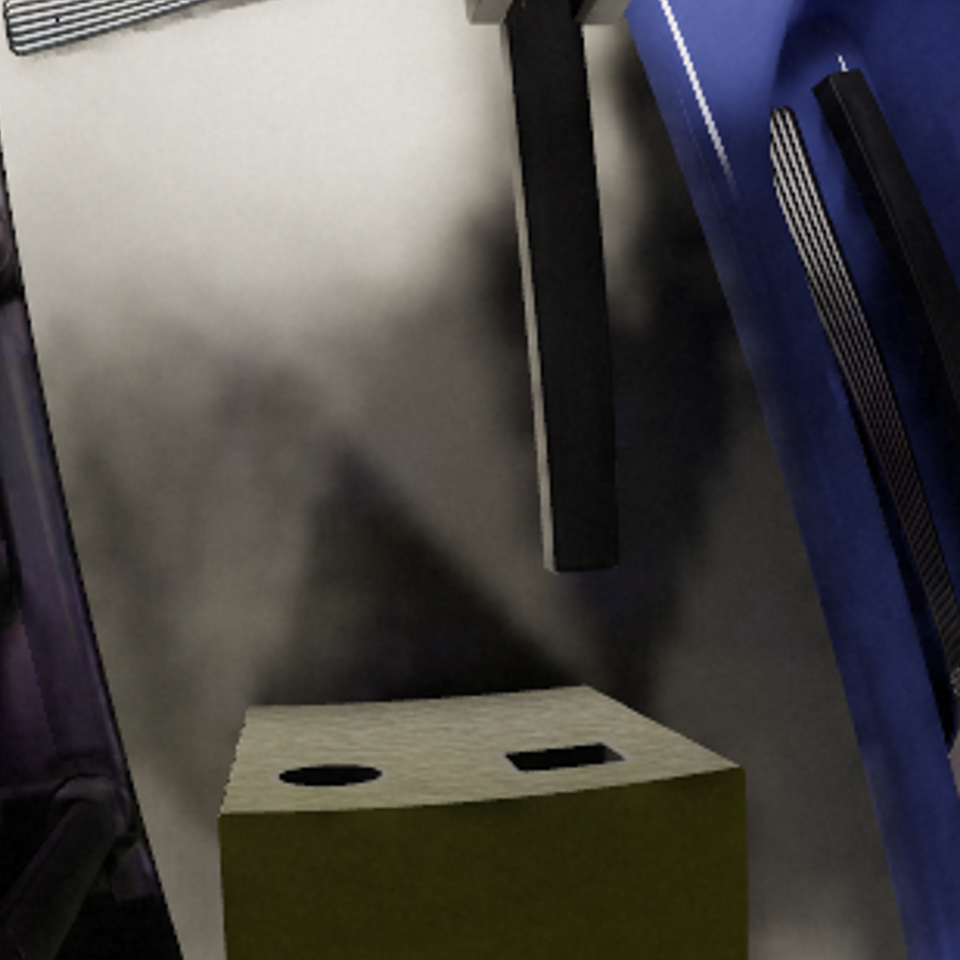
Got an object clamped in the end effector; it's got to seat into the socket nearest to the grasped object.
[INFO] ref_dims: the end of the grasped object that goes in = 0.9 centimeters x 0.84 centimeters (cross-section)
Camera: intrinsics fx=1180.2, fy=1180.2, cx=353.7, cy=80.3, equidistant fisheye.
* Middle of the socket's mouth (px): [563, 757]
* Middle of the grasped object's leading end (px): [581, 569]
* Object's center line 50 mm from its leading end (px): [555, 198]
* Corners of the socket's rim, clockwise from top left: [503, 753], [602, 742], [628, 760], [520, 773]
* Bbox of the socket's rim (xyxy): [503, 742, 628, 773]
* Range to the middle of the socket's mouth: 16.4 cm
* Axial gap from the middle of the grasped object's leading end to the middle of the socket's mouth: 25.9 mm
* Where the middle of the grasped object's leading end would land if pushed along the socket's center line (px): [591, 760]
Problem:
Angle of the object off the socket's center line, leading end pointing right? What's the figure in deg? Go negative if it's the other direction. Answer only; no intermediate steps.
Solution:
0
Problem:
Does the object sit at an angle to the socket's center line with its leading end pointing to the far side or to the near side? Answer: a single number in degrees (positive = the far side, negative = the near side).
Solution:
1
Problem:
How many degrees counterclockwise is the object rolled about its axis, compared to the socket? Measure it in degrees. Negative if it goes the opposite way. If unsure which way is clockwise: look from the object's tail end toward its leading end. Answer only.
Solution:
-2
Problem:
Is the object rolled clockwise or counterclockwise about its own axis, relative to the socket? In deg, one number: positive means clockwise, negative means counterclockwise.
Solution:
2
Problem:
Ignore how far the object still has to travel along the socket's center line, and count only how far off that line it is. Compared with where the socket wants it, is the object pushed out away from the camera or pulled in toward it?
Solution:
Pulled in
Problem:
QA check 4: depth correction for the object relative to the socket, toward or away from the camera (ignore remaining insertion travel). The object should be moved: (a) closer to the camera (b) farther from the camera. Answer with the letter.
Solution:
b
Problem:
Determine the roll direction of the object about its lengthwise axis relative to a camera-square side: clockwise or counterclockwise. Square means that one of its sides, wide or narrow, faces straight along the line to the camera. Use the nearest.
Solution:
Counterclockwise
